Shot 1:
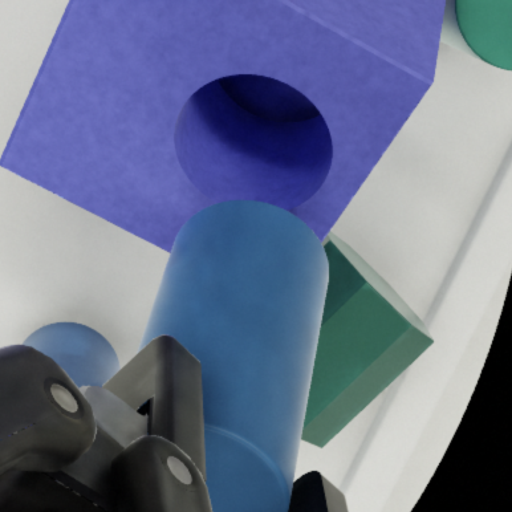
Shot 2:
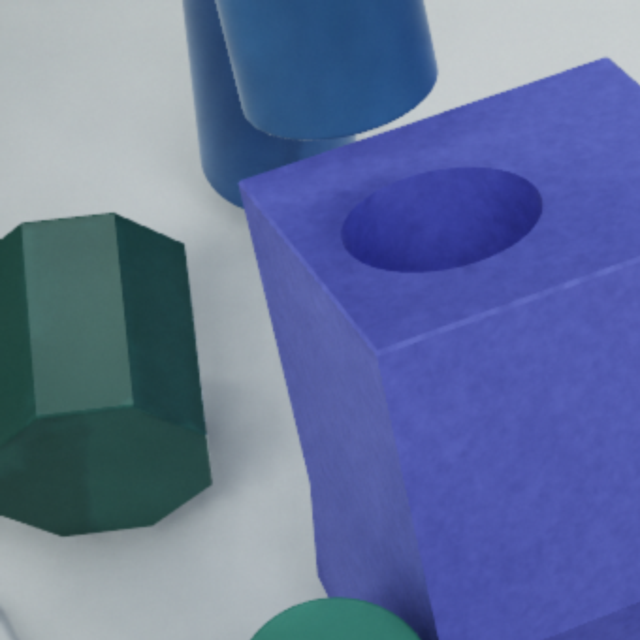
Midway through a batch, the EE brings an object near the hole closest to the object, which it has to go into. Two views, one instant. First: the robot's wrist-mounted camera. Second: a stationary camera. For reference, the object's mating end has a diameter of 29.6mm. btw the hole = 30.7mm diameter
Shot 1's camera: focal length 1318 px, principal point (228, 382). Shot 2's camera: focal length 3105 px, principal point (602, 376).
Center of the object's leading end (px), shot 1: (250, 265)
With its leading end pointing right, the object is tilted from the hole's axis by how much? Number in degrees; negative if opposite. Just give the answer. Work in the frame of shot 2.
+1
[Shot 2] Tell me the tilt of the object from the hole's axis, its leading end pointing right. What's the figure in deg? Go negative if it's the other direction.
+1
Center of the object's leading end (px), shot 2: (341, 91)
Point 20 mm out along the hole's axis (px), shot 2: (418, 101)
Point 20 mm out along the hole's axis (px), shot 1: (233, 205)
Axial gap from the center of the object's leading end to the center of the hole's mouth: 20 mm
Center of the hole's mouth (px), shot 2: (441, 218)
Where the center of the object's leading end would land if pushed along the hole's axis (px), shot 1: (268, 204)
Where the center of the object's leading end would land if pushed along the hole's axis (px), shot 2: (366, 210)
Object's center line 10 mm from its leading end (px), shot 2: (327, 31)
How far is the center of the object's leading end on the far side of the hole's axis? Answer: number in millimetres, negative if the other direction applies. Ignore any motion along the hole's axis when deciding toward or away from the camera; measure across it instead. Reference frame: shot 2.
+7
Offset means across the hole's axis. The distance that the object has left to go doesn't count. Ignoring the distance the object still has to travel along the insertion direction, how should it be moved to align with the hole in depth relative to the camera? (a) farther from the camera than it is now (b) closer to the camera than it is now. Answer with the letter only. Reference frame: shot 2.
b
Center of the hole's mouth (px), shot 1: (252, 147)
